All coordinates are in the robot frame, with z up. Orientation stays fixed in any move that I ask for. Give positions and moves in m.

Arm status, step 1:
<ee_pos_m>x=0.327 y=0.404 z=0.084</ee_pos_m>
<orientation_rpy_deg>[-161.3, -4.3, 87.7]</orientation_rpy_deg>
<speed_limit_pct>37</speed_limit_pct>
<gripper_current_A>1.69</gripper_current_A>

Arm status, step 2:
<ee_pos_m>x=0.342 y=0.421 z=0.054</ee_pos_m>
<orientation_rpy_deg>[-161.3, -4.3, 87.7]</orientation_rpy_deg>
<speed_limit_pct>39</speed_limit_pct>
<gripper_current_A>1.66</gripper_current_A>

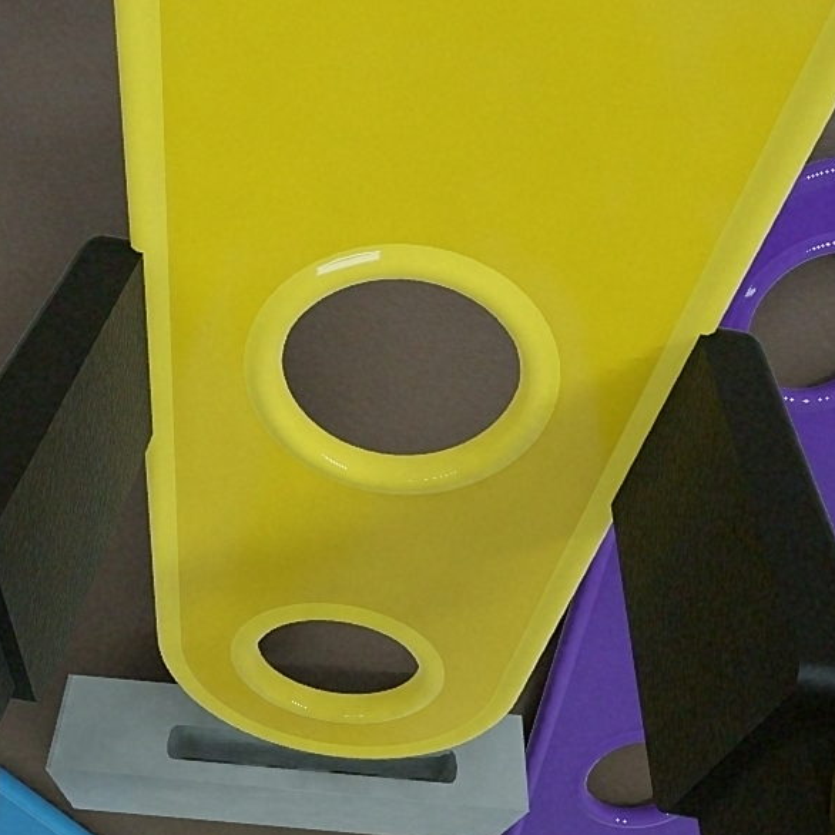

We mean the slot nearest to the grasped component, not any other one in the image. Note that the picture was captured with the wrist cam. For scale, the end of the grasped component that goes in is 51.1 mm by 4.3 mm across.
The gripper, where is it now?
x=0.342 y=0.421 z=0.054
